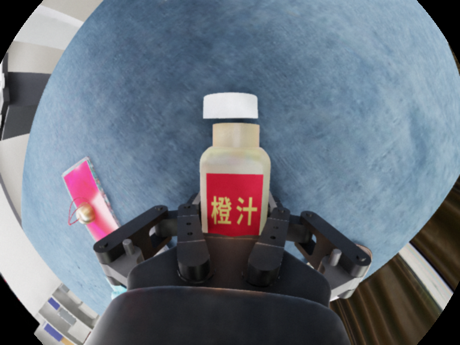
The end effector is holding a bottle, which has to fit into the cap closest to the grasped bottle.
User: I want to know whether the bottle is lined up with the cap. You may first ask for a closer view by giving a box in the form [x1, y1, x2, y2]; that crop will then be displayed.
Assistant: [170, 90, 370, 290]
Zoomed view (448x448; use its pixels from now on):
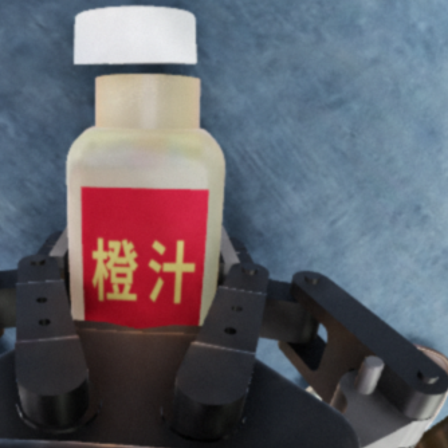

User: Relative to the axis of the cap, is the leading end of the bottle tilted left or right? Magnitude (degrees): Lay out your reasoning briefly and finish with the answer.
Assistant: Leading end at (147, 78)
50 mm back along its center line: (145, 223)
If it were straight, that would be at (147, 218)
The difference has a component of 2.7 px left
At about 2.79 px/mm, that's 2.7 / 2.79 = 1.0 mm
Its tail end leans asin(1.0 / 50) = 1° that way, so its leading end points right
Answer: Right, 1°

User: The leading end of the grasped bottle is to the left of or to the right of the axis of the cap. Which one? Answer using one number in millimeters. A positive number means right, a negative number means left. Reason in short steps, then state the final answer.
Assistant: Leading end at (147, 78), cap at (135, 63)
Gap along the axis ≈ 5.4 mm
Pushed straight in, it lands at (147, 63)
Its miss has a component of 12.5 px right
Scale that way ≈ 3.04 px/mm
Offset = 12.5 / 3.04 = 4.1 mm
Answer: 4.1

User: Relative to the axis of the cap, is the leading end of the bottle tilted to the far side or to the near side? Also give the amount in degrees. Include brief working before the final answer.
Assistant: Leading end at (147, 78)
50 mm back along its center line: (145, 223)
If it were straight, that would be at (147, 218)
The difference has a component of 6.4 px to the near side
At about 1.07 px/mm, that's 6.4 / 1.07 = 6.0 mm
Its tail end leans asin(6.0 / 50) = 7° that way, so its leading end points to the far side
Answer: Far side, 7°
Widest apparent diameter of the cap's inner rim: 109 px
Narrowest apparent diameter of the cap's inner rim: 2 px
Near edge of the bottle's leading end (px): (148, 73)
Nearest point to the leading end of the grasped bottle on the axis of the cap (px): (135, 79)
